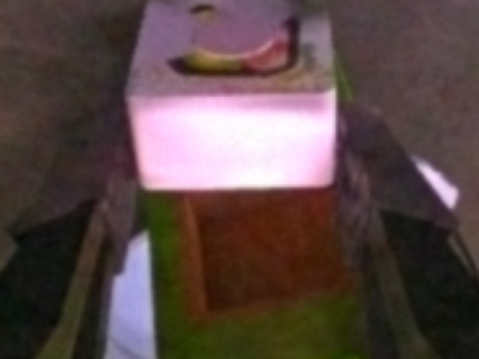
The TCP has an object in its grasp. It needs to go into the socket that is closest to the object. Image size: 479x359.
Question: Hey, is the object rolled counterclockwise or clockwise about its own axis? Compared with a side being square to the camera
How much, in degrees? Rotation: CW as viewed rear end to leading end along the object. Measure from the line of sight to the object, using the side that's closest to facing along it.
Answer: Clockwise, 5 degrees
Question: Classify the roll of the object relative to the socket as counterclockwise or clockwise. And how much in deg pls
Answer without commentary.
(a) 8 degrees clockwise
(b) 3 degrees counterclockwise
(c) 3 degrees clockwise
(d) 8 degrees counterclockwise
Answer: a
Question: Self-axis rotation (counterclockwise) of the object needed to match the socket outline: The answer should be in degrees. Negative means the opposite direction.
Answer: 8
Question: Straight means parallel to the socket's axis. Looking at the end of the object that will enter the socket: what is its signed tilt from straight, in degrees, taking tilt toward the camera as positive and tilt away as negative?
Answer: 3°
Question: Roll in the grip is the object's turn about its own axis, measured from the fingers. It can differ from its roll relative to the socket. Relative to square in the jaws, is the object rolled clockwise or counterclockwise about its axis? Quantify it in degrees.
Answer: Clockwise, 3 degrees
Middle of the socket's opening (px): [270, 227]
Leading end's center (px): [239, 126]
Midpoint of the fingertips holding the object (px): [236, 119]
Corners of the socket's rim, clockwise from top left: [184, 185], [333, 150], [370, 275], [197, 314]
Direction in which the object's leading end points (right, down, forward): [0.07, 0.82, 0.57]
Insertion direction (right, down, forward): [0.22, 0.76, 0.62]
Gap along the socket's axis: 33.1 mm
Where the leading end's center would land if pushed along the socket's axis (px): [267, 228]
